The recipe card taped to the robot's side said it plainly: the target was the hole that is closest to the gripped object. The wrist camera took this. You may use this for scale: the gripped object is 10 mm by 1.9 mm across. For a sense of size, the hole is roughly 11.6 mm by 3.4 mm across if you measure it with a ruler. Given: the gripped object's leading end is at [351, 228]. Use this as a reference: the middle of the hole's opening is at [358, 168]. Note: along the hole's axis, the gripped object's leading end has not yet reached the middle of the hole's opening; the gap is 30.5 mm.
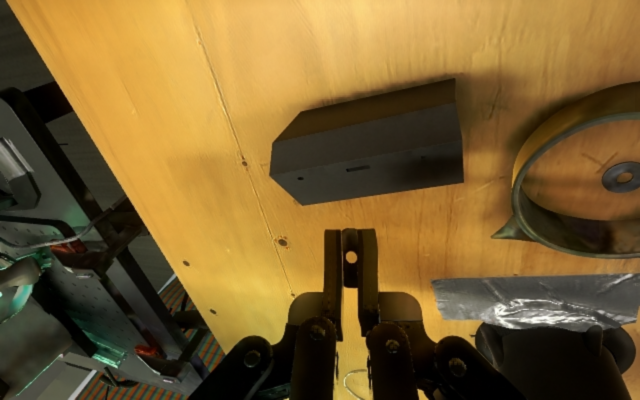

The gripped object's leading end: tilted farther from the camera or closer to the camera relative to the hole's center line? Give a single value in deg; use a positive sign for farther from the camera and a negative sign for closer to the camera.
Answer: 0
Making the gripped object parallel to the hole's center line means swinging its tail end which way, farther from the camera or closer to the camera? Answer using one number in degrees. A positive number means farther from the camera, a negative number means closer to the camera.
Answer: 0
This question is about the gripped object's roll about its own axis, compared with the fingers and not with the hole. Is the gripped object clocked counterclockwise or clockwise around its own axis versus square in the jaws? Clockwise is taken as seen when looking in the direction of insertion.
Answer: clockwise
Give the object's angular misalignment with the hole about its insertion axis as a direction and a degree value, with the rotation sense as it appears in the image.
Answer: clockwise 27 deg
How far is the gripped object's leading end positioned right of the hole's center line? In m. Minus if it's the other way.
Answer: -0.0038
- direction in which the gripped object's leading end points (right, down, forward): [0.03, -0.91, 0.41]
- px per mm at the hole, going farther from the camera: 1.0
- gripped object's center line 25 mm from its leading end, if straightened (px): [352, 286]
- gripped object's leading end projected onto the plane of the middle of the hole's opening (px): [350, 168]
